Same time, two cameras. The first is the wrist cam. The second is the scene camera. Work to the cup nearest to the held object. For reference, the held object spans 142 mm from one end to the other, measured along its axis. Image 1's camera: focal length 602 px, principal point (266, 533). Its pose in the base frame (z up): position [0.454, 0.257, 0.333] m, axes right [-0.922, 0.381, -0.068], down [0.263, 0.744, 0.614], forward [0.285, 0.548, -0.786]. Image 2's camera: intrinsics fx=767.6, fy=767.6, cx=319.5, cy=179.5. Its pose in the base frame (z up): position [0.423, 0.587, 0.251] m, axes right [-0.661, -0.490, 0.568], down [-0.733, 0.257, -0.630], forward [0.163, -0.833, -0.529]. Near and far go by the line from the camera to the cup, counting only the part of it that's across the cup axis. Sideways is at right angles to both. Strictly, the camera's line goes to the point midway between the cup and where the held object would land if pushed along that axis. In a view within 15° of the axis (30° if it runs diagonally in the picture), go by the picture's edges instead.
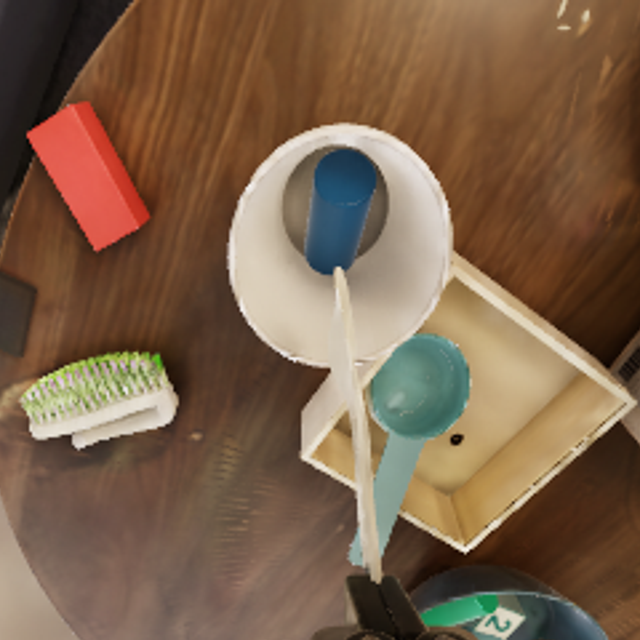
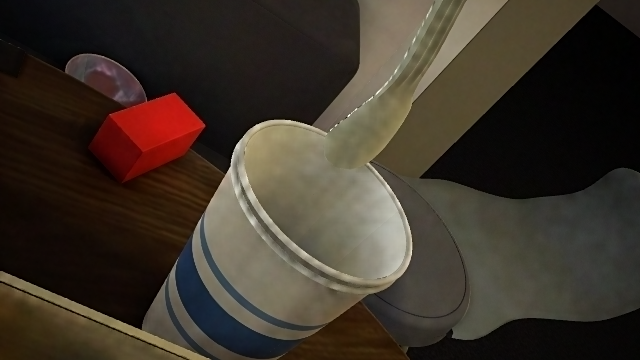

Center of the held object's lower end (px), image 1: (340, 285)
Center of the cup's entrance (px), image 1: (337, 261)
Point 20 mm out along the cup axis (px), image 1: (338, 275)
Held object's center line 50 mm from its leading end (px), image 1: (353, 386)
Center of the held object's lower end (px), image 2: (352, 167)
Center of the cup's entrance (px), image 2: (330, 196)
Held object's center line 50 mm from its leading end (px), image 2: (398, 90)
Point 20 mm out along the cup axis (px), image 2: (358, 165)
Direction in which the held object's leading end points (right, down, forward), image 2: [-0.29, 0.53, 0.80]
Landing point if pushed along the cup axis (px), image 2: (324, 197)
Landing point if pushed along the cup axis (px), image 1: (338, 271)
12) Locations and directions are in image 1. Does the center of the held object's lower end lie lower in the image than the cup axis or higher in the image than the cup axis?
Lower
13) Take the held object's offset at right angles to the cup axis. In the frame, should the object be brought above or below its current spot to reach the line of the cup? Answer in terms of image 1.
Above
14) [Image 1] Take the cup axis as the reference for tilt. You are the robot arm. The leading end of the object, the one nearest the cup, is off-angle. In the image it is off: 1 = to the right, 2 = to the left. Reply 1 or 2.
2
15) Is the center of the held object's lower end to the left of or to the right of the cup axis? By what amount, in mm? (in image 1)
Right, 0.9 mm
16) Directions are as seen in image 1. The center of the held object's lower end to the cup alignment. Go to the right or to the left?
Left
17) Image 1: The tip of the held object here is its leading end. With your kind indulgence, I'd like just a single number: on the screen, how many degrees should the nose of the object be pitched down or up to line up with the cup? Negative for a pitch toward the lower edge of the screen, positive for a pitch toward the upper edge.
-22°
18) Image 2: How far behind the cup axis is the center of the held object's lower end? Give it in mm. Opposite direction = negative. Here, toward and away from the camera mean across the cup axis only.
-3.7
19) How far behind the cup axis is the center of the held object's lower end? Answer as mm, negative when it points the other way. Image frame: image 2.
-3.7
